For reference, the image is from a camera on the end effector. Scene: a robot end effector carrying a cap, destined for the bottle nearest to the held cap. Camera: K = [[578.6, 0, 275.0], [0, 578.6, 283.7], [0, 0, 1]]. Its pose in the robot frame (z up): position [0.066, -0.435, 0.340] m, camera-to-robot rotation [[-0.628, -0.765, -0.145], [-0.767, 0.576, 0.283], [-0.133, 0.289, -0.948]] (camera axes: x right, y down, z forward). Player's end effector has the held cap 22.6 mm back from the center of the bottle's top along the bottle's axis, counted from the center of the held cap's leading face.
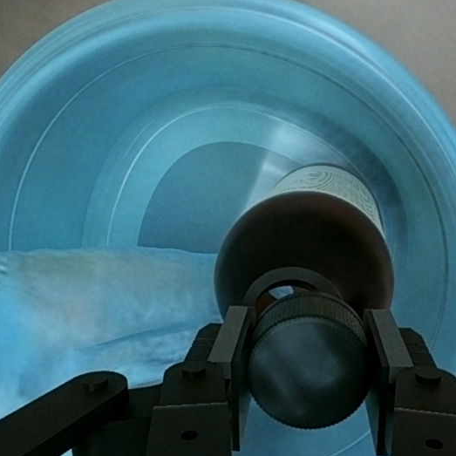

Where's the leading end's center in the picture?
(308, 346)
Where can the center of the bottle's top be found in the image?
(292, 318)
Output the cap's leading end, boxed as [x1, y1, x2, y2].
[250, 290, 367, 399]
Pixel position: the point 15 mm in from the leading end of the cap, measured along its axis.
(308, 371)
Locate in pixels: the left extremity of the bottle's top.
(241, 305)
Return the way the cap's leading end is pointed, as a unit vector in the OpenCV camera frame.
[0.06, -0.29, 0.96]
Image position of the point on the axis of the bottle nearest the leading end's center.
(283, 348)
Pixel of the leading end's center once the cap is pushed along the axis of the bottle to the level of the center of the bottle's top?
(314, 317)
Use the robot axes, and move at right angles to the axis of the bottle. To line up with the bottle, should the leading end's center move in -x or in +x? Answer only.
+x
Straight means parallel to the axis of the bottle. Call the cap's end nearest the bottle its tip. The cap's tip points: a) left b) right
a
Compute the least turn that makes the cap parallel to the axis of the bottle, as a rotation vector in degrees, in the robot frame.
[-3, 3, 0]
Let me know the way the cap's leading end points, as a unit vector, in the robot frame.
[0.04, 0.06, -1.00]
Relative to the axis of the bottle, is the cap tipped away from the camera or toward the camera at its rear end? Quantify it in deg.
Toward, 1°
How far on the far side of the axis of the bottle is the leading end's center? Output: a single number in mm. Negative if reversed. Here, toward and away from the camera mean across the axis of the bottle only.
-2.3
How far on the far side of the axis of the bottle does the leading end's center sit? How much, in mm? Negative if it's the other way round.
-2.3
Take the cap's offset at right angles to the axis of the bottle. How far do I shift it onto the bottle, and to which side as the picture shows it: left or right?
6.4 mm to the left
